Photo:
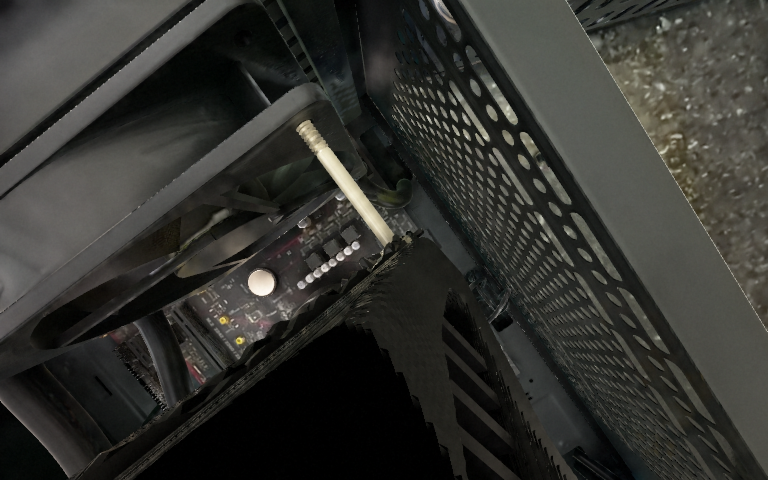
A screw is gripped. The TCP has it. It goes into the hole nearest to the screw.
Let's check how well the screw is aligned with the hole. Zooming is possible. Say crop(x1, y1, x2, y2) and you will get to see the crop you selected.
crop(210, 40, 410, 240)
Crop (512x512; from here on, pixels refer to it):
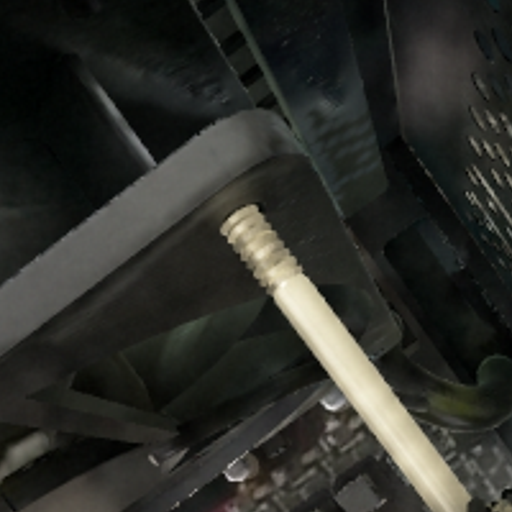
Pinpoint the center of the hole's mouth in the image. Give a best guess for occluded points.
(243, 219)
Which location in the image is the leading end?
(235, 214)
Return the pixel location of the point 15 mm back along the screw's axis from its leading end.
(354, 373)
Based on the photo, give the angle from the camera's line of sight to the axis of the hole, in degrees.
70.3
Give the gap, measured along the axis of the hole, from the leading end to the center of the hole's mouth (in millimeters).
0
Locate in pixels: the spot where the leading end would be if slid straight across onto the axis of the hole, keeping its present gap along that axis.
(246, 223)
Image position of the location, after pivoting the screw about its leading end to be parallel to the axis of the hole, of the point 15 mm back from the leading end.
(352, 374)
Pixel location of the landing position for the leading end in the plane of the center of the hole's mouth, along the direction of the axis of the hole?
(232, 210)
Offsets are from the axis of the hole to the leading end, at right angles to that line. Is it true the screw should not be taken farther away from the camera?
No
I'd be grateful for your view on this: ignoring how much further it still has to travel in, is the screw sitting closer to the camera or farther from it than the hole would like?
closer
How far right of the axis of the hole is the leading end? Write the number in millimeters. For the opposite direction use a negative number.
0
